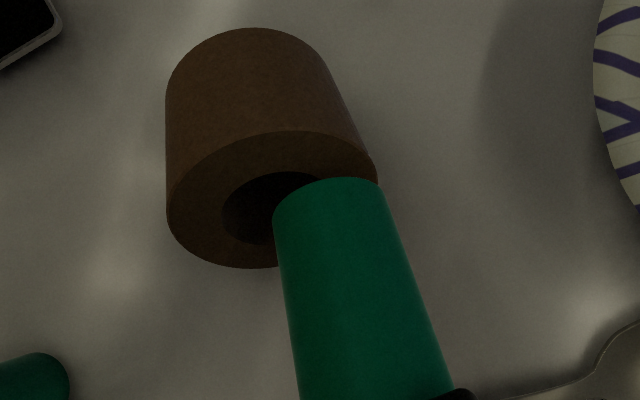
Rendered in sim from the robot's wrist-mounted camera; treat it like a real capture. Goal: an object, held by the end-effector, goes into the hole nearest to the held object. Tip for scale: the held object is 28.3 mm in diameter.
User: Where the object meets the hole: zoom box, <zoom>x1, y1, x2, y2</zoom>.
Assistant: <zoom>110, 30, 480, 400</zoom>
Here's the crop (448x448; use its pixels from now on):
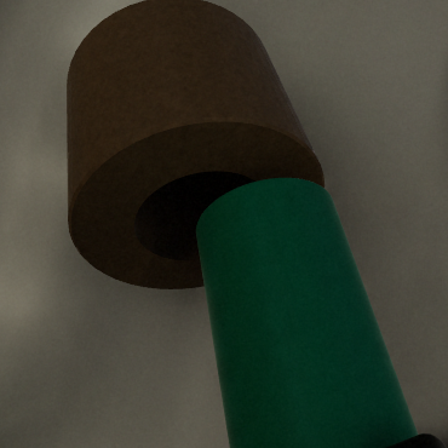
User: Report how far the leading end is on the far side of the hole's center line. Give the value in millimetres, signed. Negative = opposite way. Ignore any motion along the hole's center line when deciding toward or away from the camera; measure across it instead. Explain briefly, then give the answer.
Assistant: Leading end at (265, 221), hole at (204, 220)
Gap along the axis ≈ 6.8 mm
Pushed straight in, it lands at (257, 196)
Its miss has a component of 8.3 px towards the camera
Scale that way ≈ 2.97 px/mm
Offset = 8.3 / 2.97 = 2.8 mm
Answer: -2.8
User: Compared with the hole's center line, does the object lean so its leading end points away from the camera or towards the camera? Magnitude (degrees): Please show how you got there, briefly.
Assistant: Leading end at (265, 221)
30 mm back along its center line: (303, 367)
If it were straight, that would be at (312, 360)
The difference has a component of 4.9 px away from the camera
At about 2.17 px/mm, that's 4.9 / 2.17 = 2.3 mm
Its rear end leans asin(2.3 / 30) = 4° that way, so its leading end points towards the camera
Answer: Towards, 4°
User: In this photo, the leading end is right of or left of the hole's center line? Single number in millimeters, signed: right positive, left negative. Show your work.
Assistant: Leading end at (265, 221), hole at (204, 220)
Gap along the axis ≈ 6.8 mm
Pushed straight in, it lands at (257, 196)
Its miss has a component of 57.3 px right
Scale that way ≈ 4.72 px/mm
Offset = 57.3 / 4.72 = 12.1 mm
Answer: 12.1
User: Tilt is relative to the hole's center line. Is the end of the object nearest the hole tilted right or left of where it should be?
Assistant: right
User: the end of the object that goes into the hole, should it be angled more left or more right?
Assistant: left
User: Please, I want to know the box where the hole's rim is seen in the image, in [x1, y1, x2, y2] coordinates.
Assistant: [134, 171, 269, 260]
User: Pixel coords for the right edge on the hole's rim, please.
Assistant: (269, 201)
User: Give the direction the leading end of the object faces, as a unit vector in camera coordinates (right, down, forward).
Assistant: [-0.20, -0.80, 0.56]
